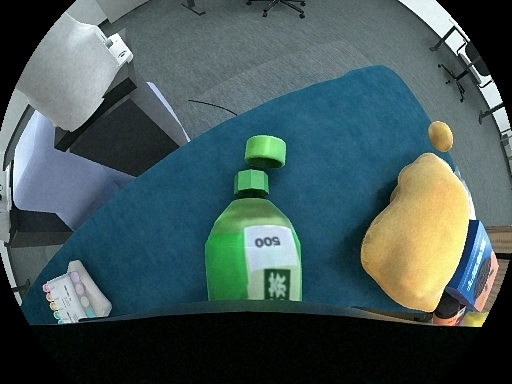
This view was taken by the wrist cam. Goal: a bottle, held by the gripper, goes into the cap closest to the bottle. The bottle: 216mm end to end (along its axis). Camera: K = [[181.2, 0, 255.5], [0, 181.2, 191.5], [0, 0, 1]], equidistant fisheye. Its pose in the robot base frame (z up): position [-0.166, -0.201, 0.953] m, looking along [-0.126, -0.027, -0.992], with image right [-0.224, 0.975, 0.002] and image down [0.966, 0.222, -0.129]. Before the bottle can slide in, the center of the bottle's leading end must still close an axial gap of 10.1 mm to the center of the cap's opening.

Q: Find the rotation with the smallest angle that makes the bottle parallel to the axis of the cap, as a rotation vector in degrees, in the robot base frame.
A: [-1, 10, -8]
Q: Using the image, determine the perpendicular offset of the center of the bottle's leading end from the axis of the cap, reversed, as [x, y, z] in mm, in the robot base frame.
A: [-1.1, 9.1, 5.6]
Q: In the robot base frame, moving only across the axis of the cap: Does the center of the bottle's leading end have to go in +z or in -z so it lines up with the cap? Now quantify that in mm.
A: Hard to tell from this view: probably between 1.0 mm -z and 10.0 mm +z. A closer look or another angle would help.
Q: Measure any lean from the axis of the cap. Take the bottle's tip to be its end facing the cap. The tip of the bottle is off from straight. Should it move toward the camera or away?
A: toward
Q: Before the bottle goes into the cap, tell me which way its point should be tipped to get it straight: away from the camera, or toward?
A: Toward
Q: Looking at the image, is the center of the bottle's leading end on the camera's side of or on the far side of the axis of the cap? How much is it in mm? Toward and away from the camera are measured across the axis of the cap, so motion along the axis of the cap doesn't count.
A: Hard to tell from this view: somewhere between 2.0 mm to the camera's side and 10.0 mm to the far side. A closer look or another angle would help.
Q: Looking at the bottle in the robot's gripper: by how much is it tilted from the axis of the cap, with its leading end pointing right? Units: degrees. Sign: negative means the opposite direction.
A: -7.4
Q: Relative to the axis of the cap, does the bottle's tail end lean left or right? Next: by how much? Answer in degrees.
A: 7.4° right
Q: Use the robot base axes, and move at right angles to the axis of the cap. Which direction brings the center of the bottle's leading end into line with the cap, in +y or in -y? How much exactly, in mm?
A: 9.1 mm +y
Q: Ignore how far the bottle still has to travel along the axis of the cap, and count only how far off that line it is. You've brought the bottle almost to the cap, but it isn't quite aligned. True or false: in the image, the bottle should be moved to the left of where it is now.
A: False
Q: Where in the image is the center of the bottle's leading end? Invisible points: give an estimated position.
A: (251, 176)
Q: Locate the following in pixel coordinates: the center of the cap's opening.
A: (264, 163)
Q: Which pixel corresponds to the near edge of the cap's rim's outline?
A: (265, 157)
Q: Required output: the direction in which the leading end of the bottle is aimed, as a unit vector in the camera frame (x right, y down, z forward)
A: [-0.02, -0.95, 0.30]
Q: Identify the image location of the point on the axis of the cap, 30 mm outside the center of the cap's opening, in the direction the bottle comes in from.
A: (260, 202)
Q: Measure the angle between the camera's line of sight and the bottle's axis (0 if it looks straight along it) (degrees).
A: 67.4
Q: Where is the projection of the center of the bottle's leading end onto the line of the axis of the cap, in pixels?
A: (263, 175)
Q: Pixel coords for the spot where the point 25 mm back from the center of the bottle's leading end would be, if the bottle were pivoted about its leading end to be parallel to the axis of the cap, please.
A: (247, 208)
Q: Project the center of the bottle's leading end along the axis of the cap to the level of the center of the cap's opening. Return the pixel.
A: (252, 163)
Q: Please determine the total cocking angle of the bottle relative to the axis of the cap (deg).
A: 12.6
